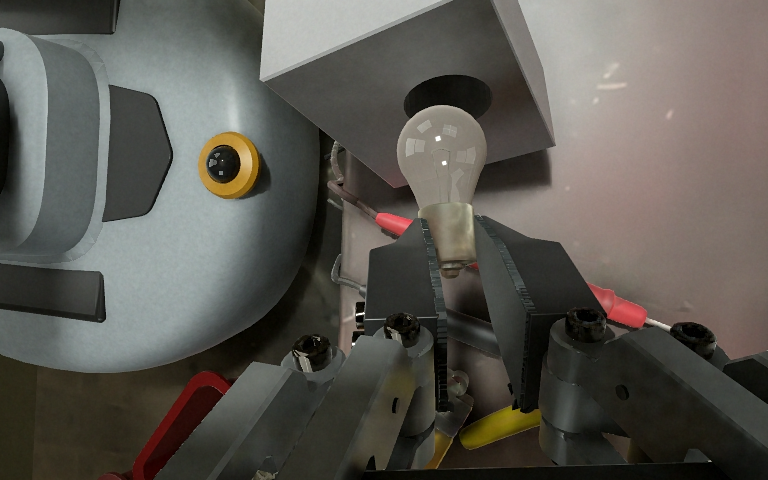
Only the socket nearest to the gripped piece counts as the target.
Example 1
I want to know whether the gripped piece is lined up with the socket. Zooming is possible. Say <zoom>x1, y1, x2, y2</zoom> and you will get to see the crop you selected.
<zoom>270, 0, 580, 310</zoom>
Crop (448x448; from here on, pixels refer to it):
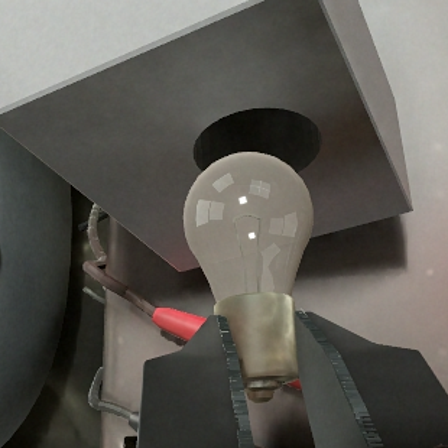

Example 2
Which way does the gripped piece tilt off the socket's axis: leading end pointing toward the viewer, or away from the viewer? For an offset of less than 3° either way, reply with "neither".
toward

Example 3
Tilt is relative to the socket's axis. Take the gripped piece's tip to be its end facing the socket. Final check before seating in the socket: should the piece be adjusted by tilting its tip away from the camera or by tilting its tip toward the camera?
It should be adjusted by tilting its tip 10° away from the camera.

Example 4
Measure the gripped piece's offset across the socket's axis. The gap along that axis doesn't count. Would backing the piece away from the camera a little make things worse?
No

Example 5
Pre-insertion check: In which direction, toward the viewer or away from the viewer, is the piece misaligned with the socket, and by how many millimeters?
Toward the viewer, 2.2 mm

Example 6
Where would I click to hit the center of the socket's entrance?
[256, 149]

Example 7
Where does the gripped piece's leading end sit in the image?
[243, 158]

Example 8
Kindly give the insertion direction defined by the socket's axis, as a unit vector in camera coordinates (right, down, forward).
[-0.02, -0.94, 0.34]

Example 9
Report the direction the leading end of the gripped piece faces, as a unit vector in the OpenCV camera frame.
[-0.05, -0.98, 0.18]

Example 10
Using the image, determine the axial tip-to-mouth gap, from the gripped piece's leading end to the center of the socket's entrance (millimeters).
3.1

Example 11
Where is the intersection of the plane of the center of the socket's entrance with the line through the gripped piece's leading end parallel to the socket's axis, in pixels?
[242, 145]
